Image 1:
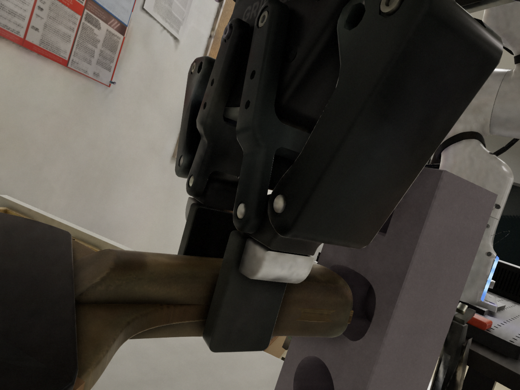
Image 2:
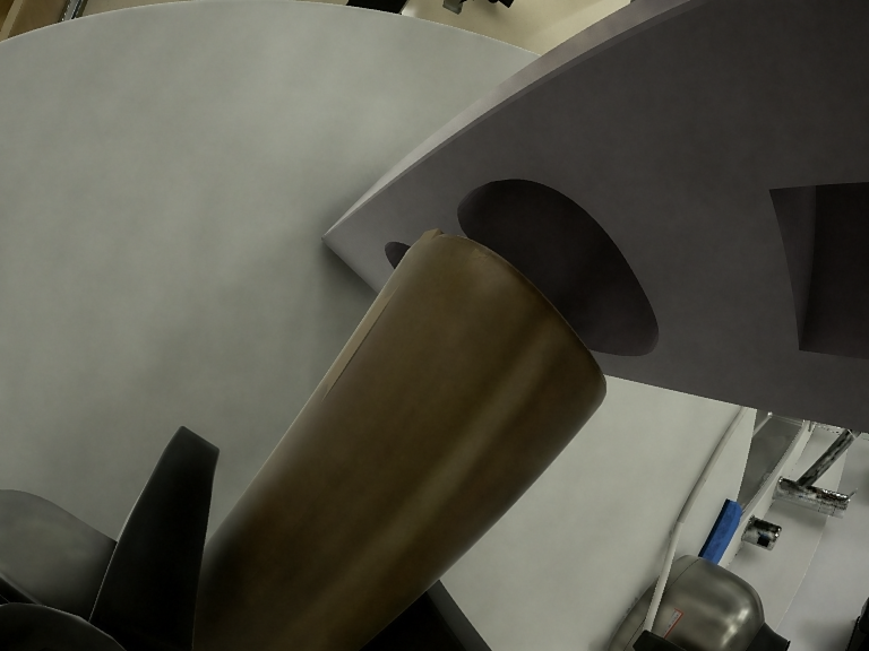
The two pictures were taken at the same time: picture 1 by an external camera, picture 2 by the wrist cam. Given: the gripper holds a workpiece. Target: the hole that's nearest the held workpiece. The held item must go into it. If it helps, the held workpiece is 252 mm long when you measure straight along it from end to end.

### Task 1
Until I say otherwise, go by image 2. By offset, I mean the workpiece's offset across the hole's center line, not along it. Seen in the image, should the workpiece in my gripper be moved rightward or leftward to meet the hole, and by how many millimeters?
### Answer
Rightward, 1.9 mm
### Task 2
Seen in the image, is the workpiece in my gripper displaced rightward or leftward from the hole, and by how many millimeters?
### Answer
Leftward, 1.9 mm
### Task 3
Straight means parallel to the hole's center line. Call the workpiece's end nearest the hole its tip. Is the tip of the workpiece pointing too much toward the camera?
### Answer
Yes
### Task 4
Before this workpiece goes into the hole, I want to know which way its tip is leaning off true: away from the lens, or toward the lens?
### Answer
Toward the lens
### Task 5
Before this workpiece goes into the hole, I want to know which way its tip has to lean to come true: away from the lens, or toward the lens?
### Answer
Away from the lens
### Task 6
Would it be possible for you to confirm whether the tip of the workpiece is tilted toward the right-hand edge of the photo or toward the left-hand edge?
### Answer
It is tilted toward the right-hand edge.
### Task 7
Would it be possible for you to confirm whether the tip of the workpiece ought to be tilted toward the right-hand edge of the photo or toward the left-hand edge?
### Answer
It ought to be tilted toward the left-hand edge.
